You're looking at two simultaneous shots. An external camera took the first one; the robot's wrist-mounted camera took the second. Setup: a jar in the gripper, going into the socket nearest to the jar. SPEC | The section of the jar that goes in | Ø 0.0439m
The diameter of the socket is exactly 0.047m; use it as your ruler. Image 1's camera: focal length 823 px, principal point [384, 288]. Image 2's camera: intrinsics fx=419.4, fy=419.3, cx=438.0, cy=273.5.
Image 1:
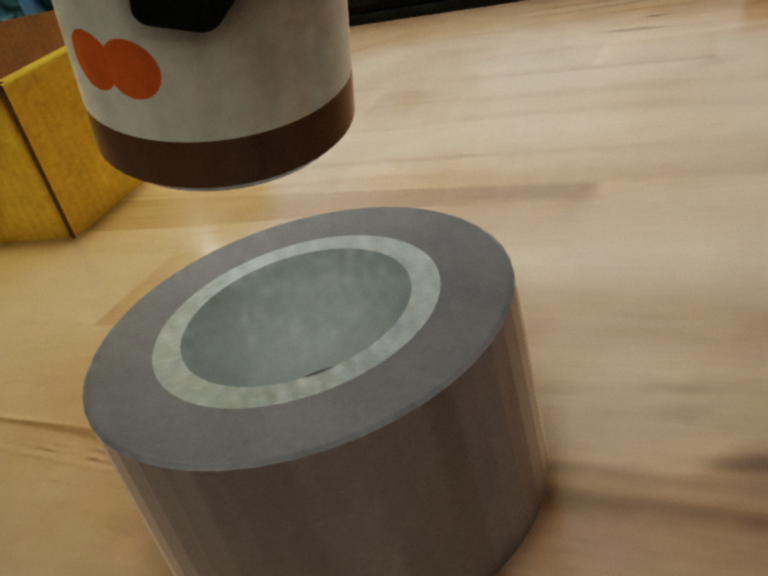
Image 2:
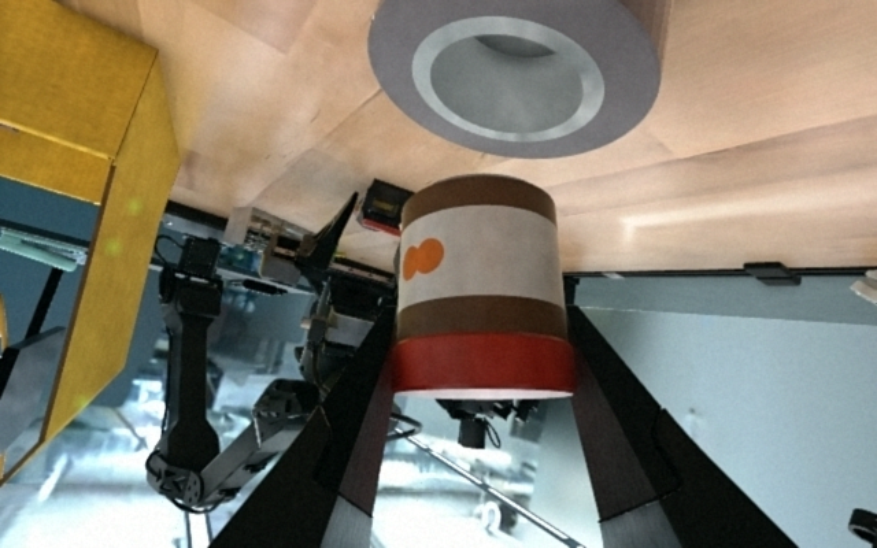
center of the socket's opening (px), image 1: [295, 310]
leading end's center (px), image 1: [228, 124]
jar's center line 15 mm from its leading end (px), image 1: [213, 42]
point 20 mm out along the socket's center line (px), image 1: [263, 221]
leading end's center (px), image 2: [477, 211]
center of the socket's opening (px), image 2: [503, 92]
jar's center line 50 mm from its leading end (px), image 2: [481, 387]
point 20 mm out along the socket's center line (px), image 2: [490, 151]
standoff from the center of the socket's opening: 39.3 mm
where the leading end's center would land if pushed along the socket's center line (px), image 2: [504, 92]
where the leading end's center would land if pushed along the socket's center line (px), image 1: [295, 310]
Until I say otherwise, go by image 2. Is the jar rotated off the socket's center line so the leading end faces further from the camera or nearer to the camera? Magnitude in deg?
further, 9°
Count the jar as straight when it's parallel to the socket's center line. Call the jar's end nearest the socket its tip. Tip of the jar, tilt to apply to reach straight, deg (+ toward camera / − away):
9°
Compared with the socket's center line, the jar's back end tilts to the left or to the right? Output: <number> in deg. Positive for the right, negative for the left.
13
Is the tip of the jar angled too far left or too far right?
Too far left
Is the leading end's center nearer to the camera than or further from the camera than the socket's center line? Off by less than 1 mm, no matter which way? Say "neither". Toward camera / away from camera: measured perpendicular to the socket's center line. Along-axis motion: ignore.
neither
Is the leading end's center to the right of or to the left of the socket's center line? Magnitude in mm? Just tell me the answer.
right, 0.3 mm
